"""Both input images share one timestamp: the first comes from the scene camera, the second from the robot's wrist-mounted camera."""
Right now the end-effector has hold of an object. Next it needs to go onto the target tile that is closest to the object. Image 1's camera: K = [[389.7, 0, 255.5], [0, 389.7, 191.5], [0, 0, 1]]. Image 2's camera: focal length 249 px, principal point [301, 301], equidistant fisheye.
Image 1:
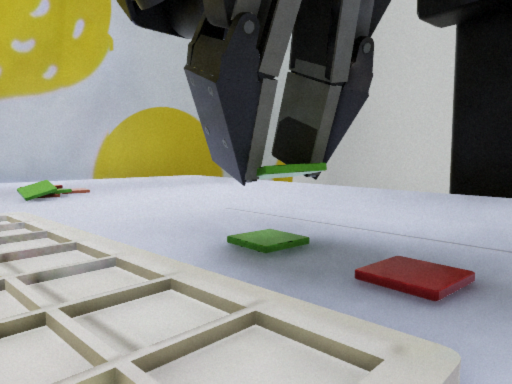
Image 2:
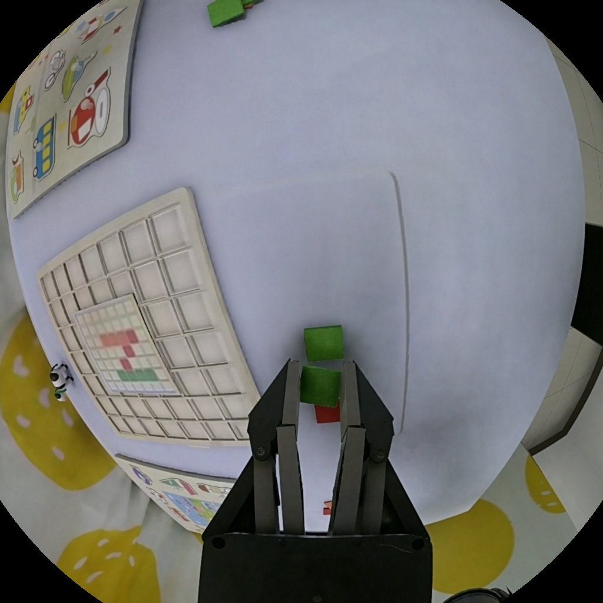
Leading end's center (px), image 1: [281, 175]
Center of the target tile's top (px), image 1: [267, 236]
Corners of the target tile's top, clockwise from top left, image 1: [225, 235], [269, 228], [310, 237], [265, 246]
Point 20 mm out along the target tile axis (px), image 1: [268, 190]
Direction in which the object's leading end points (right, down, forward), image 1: [0.10, 1.00, -0.02]
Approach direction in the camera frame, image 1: [0.00, 1.00, 0.10]
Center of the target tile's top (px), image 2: [324, 345]
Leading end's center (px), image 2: [320, 385]
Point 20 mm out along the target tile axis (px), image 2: [325, 361]
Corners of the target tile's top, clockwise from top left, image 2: [303, 330], [342, 326], [344, 359], [307, 362]
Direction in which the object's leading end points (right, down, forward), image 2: [0.05, -0.20, 0.98]
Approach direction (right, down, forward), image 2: [0.04, -0.34, 0.94]
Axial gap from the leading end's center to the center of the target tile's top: 26.9 mm
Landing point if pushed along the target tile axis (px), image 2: [319, 361]
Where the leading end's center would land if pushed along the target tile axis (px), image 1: [281, 243]
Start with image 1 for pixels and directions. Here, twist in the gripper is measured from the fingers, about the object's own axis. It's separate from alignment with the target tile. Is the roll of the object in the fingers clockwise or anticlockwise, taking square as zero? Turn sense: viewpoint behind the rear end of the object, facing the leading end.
Clockwise
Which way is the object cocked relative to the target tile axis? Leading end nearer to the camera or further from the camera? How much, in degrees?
Nearer, 7°
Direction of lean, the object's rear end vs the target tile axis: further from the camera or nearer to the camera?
Further
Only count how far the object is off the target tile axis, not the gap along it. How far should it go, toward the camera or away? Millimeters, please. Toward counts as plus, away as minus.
-12.7 mm
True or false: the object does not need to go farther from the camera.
False
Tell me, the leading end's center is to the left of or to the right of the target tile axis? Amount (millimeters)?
Right, 5.6 mm
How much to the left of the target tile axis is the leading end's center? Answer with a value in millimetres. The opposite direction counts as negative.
-5.6
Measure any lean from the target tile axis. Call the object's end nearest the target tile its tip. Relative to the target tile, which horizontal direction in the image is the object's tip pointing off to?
Right
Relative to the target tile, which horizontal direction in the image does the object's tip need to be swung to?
Left
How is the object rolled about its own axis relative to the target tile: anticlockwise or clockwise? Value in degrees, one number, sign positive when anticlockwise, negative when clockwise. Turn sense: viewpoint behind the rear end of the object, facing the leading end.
-17
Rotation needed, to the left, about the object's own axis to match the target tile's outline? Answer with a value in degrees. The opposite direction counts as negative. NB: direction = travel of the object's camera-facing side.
-17
